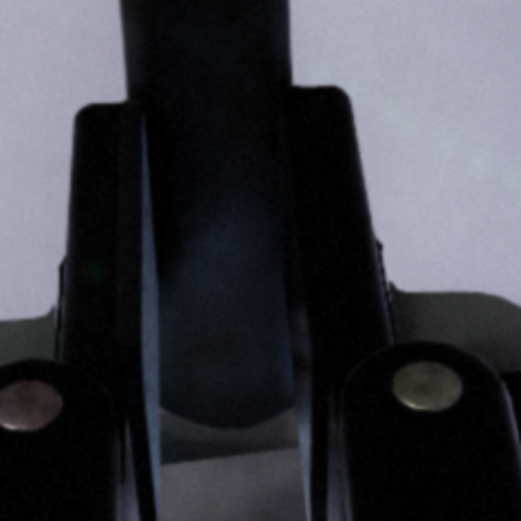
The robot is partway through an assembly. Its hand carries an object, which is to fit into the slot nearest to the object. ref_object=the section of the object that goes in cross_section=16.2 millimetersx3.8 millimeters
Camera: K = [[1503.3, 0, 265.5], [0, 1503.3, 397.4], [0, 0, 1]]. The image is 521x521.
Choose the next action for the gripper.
Turn the object 11 deg anticlockwise, as seen from its back end. Then slide it straight in.
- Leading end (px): (228, 425)
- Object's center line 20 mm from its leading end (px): (220, 271)
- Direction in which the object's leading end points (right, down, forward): [0.02, 0.78, 0.63]
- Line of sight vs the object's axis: 50 deg
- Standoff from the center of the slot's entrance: 2.2 mm
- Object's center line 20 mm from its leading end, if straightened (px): (219, 271)
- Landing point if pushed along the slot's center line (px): (229, 440)
